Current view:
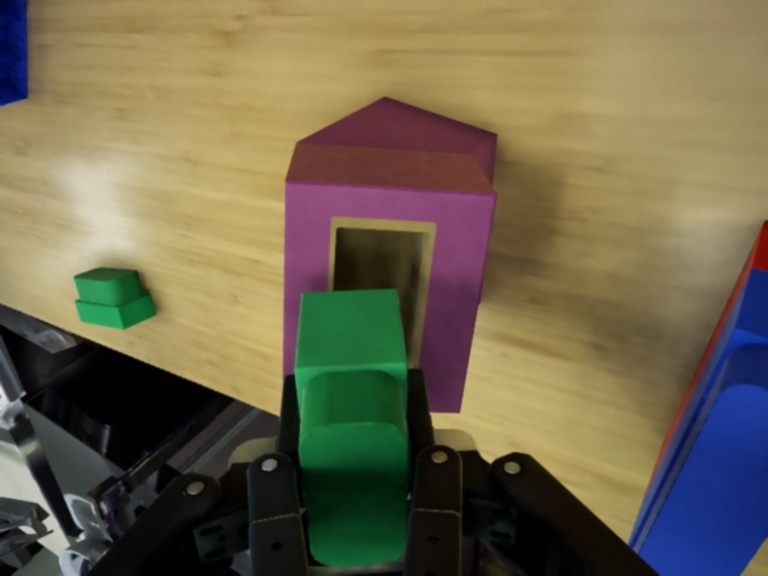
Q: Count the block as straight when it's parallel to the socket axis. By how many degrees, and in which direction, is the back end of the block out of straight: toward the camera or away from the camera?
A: 6°, away from the camera

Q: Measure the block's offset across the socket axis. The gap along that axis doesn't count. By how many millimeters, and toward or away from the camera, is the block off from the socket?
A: 12.8 mm away from the camera.

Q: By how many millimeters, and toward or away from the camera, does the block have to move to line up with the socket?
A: 12.8 mm toward the camera.

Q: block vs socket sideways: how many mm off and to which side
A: 9.2 mm, left

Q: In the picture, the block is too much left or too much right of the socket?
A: Too much left

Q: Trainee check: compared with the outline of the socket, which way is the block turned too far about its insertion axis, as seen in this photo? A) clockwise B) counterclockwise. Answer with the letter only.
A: B
